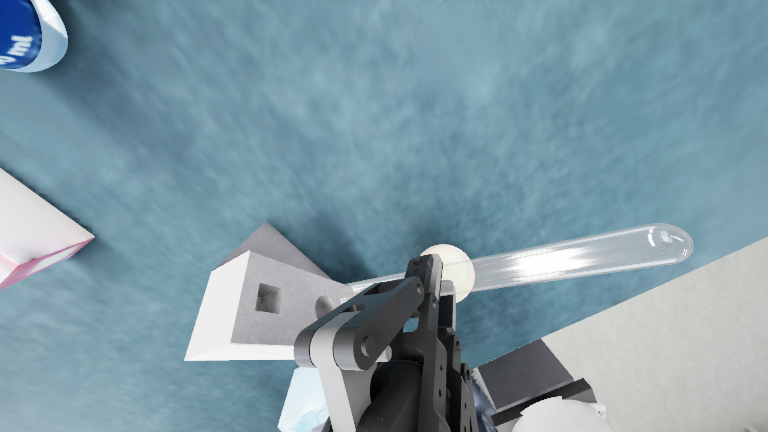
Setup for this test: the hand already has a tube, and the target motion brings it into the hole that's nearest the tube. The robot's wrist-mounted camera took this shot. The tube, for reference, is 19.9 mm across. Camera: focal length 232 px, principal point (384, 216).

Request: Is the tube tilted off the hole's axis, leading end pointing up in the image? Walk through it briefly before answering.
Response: Leading end at (347, 296)
50 mm back along its center line: (400, 287)
If it were straight, that would be at (399, 276)
The difference has a component of 10.1 px down in the image
At about 1.39 px/mm, that's 10.1 / 1.39 = 7.3 mm
Its tail end leans asin(7.3 / 50) = 8° that way, so its leading end points up in the image
So: yes
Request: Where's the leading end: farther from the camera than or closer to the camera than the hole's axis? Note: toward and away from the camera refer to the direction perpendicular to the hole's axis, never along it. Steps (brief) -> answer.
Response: Leading end at (347, 296), hole at (326, 310)
Gap along the axis ≈ 14.1 mm
Pushed straight in, it lands at (334, 301)
Its miss has a component of 10.4 px farther from the camera
Scale that way ≈ 0.81 px/mm
Offset = 10.4 / 0.81 = 12.8 mm
So: farther
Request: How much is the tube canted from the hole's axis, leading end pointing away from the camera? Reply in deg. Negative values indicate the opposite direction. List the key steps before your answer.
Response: Leading end at (347, 296)
50 mm back along its center line: (400, 287)
If it were straight, that would be at (399, 276)
The difference has a component of 1.5 px closer to the camera
At about 0.52 px/mm, that's 1.5 / 0.52 = 2.9 mm
Its tail end leans asin(2.9 / 50) = 3° that way, so its leading end points farther from the camera
So: 3
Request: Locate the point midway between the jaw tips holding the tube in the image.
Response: (432, 279)
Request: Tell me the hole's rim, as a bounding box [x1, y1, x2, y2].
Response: [315, 295, 336, 326]
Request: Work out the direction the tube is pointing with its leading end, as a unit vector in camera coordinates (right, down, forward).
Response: [-0.86, 0.28, 0.43]
